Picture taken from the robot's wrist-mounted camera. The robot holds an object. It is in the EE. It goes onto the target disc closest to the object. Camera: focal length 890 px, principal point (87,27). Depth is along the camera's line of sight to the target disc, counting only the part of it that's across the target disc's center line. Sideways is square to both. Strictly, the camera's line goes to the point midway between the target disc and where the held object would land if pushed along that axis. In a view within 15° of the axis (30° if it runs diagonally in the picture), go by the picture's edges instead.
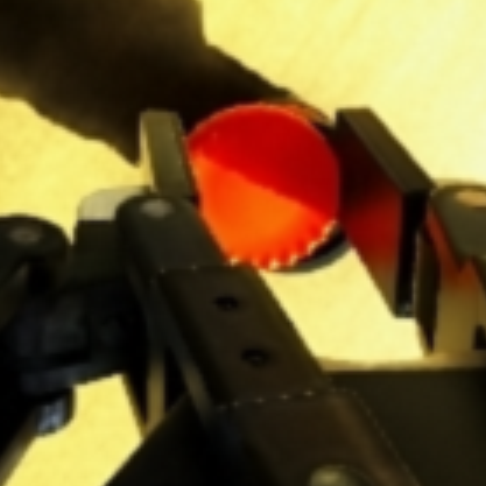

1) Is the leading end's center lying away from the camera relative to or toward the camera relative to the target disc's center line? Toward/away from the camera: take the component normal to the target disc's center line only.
Toward
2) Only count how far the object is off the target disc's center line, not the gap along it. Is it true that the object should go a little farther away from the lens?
Yes
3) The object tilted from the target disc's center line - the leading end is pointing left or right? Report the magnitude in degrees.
0 degrees
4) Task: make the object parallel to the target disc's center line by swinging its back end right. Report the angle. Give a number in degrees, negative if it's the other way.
0
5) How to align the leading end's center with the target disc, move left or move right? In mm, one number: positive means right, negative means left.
5.6
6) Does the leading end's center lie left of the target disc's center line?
Yes
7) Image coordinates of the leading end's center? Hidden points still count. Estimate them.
(251,181)
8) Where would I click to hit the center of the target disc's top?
(293,198)
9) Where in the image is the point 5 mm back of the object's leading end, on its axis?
(256,192)
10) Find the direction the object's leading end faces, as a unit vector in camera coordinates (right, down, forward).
[-0.01, -0.21, 0.98]
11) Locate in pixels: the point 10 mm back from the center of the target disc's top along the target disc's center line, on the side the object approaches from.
(304,218)
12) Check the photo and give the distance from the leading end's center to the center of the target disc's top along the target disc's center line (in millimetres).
2.6 mm
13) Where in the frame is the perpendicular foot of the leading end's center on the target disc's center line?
(296,203)
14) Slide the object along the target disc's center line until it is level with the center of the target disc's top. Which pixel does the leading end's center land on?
(249,177)
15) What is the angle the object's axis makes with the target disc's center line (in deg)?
3 degrees
